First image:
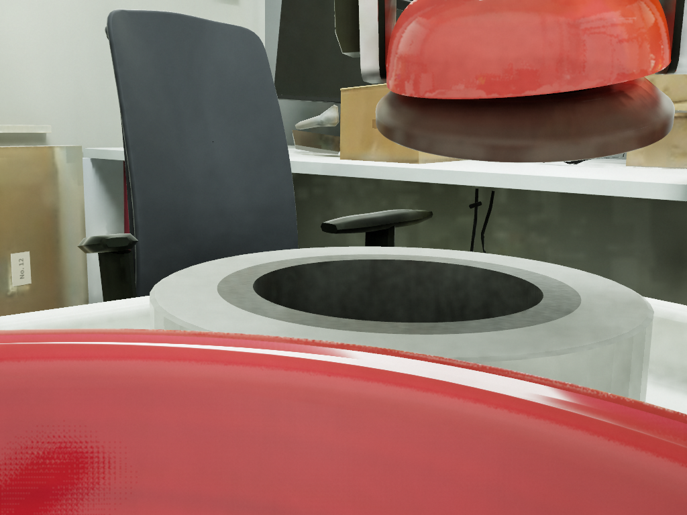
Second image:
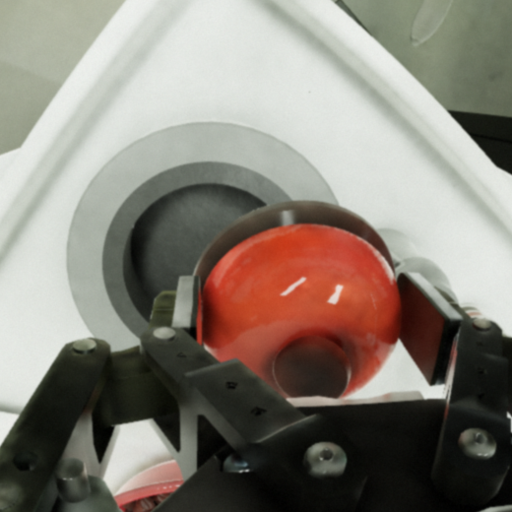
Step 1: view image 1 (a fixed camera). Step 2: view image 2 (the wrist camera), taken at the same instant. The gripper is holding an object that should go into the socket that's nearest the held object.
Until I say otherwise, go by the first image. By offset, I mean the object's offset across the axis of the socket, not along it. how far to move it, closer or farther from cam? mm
closer, 5.0 mm
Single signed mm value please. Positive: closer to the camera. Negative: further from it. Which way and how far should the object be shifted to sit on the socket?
5.0
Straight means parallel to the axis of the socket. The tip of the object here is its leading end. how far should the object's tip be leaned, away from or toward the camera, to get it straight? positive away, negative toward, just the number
-15°
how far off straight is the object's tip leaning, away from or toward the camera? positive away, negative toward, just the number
+15°
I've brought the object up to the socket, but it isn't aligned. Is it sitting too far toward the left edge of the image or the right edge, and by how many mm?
The right edge, 29.2 mm
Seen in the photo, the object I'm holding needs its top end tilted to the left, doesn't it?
No
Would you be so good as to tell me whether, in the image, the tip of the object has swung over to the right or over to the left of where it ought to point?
It has swung 2° over to the right.
